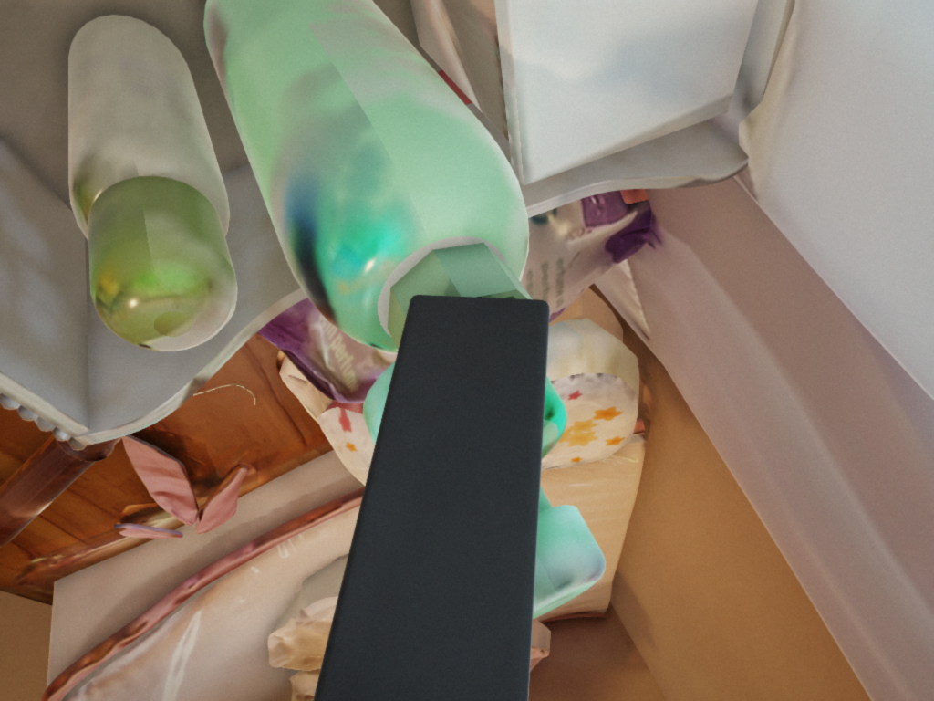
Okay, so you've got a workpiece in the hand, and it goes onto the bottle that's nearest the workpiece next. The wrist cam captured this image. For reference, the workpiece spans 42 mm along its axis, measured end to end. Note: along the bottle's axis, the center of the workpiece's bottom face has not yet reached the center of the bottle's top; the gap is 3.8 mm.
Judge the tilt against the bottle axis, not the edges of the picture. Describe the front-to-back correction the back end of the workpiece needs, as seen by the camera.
Leaning toward the camera
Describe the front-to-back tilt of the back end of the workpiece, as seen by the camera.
Leaning away from the camera
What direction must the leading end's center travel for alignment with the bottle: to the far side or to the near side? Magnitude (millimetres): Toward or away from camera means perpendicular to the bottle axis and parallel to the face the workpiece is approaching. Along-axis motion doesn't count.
Near side, 1 mm
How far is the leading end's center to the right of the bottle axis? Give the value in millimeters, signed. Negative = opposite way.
-9
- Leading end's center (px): (447, 384)
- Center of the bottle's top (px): (478, 345)
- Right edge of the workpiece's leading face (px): (525, 341)
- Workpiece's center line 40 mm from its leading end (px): (549, 588)
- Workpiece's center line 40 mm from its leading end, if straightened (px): (551, 583)
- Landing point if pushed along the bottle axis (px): (439, 369)
